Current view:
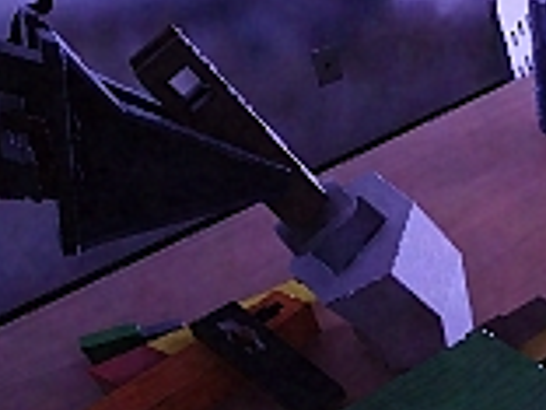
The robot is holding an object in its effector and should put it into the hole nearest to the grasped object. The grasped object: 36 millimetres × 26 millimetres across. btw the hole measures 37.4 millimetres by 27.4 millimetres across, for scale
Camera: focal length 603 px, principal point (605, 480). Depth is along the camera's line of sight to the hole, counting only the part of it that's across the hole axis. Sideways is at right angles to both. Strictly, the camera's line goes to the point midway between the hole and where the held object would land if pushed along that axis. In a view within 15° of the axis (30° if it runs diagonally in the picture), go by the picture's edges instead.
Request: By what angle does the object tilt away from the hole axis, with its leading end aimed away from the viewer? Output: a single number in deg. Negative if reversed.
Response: -11
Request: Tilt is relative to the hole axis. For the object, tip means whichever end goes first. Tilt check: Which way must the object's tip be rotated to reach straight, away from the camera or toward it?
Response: The tip must be rotated 11° away from the camera.
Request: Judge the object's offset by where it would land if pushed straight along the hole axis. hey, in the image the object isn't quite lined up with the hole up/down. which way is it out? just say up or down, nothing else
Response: down
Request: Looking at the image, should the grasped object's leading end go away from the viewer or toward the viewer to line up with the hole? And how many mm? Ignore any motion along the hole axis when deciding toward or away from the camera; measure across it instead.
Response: Can't tell exactly from this view: probably between 7.0 mm toward and 4.0 mm away. I'd look again from closer, or from another side.
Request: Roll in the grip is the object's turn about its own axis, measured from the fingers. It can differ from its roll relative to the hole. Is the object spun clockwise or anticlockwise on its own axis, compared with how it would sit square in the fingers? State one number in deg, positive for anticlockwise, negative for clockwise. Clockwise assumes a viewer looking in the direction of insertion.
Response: -6
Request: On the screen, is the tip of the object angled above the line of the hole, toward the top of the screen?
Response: No
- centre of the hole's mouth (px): (348, 236)
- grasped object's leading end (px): (322, 223)
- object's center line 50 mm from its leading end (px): (227, 125)
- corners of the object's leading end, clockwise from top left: (286, 238), (343, 189), (360, 208), (300, 260)
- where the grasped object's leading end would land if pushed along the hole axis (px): (341, 239)
